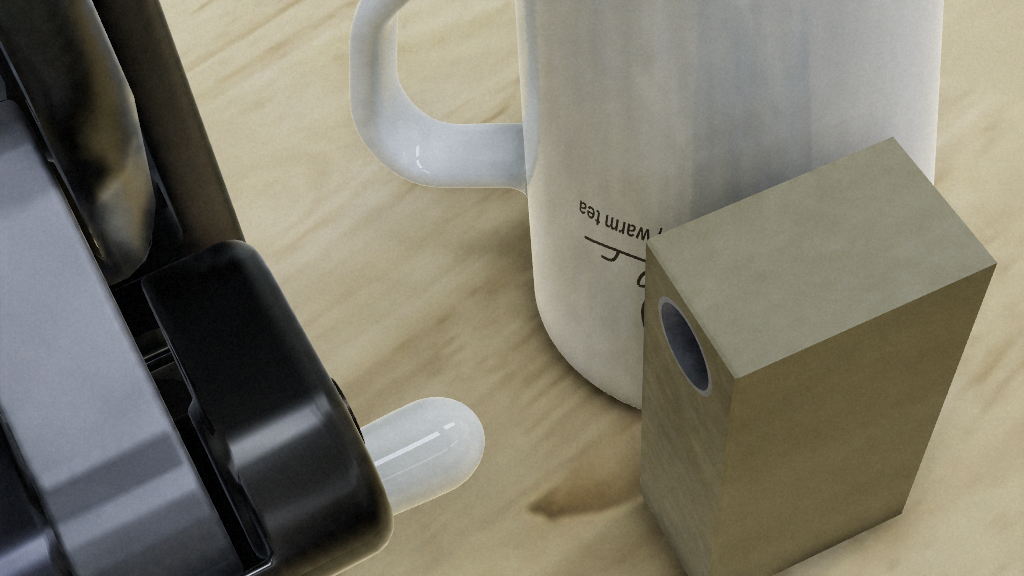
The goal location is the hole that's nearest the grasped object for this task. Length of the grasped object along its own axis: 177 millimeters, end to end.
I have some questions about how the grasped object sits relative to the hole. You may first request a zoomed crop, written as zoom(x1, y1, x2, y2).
zoom(360, 126, 810, 576)
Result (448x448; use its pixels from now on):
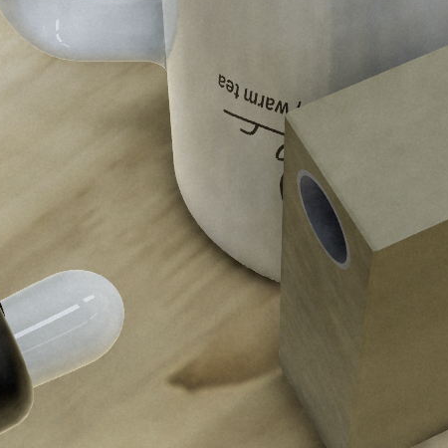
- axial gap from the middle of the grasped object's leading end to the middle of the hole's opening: 32.4 mm

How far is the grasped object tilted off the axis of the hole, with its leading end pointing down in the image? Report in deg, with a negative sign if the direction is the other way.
-1

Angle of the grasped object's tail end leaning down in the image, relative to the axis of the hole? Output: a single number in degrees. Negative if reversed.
1
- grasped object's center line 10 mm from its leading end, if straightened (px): (54, 324)
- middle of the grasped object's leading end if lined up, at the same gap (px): (122, 307)
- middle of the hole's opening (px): (323, 219)
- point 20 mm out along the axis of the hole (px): (200, 273)

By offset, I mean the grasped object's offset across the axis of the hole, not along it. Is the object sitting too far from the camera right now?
No

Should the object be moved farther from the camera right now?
Yes
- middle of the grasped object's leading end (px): (119, 296)

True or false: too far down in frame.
False

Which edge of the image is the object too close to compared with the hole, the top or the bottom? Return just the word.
top
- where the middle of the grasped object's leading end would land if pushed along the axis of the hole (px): (321, 208)
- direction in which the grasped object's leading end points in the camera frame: [0.89, -0.39, 0.26]
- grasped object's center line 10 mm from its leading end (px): (55, 325)

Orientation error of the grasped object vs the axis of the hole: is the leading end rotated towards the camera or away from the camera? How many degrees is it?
away, 4°
